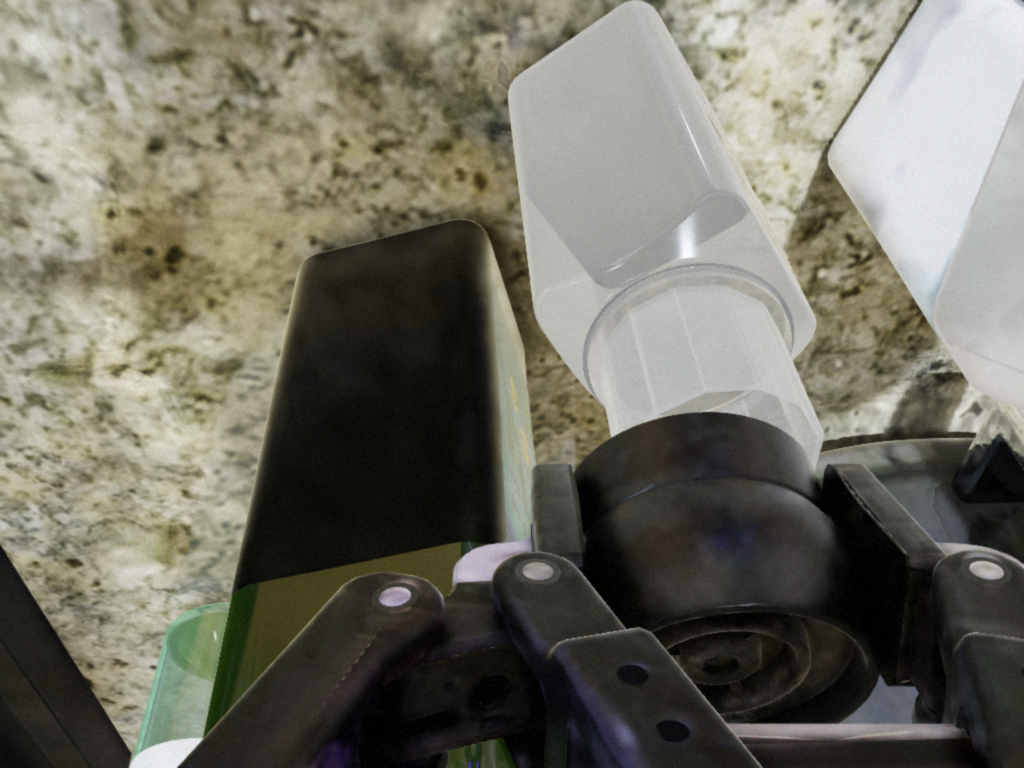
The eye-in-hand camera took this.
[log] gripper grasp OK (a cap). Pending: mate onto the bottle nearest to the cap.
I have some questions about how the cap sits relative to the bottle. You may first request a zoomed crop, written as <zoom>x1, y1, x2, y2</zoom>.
<zoom>450, 298, 920, 768</zoom>
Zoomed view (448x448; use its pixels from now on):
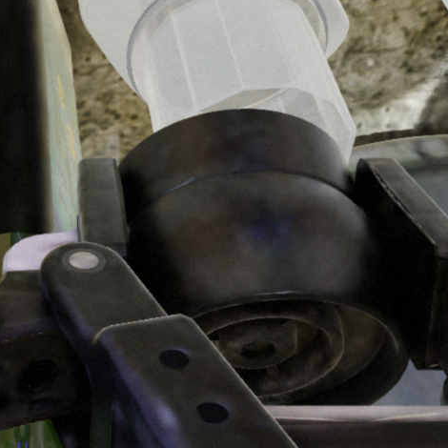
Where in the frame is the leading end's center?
(226, 192)
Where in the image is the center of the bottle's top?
(258, 154)
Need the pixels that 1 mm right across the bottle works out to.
4.8
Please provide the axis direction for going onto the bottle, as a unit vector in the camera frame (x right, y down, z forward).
[-0.06, -0.66, 0.74]
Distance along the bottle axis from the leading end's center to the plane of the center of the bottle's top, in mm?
12.9 mm
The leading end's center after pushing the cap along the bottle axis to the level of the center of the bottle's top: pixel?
(214, 145)
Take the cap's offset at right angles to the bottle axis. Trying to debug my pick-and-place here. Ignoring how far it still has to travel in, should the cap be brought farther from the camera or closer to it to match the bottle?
Farther
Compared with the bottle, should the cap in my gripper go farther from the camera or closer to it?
It should go farther from the camera.
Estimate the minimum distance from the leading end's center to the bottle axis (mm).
10.3
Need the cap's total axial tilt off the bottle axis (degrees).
3
